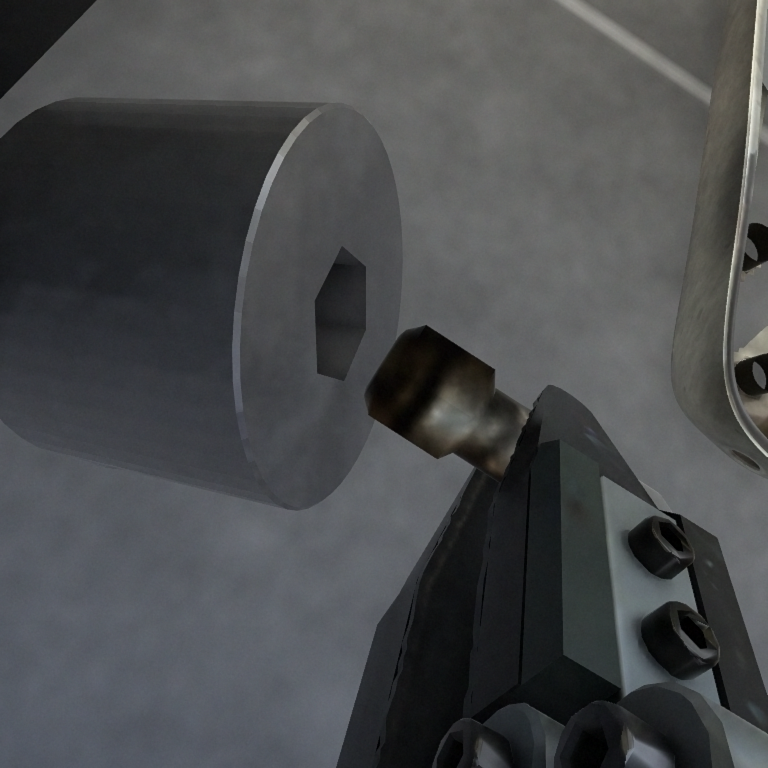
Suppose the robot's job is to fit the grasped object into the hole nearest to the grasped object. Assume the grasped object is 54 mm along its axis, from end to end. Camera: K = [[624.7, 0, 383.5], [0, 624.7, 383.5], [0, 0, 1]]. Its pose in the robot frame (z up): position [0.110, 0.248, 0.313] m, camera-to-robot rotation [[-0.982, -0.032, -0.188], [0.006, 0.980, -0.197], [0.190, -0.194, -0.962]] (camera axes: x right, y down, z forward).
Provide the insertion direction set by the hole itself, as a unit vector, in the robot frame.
[0.87, -0.22, -0.44]

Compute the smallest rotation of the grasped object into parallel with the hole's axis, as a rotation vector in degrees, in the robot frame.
[13, 21, 17]

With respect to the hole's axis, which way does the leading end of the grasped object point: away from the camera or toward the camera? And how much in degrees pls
Toward, 17°

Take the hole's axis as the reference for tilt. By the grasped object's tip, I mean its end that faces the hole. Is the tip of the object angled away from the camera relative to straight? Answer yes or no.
no

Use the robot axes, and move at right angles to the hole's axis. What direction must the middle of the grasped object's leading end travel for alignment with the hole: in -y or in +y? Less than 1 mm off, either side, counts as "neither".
-y

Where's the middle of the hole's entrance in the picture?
(343, 316)

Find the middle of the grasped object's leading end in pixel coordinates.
(382, 361)

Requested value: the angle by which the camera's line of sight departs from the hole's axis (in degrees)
68°

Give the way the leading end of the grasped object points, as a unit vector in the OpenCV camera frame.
[-0.84, -0.54, -0.03]

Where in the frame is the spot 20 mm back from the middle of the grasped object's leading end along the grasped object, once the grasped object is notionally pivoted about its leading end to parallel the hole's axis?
(514, 381)

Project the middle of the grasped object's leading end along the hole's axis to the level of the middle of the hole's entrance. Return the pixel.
(337, 354)
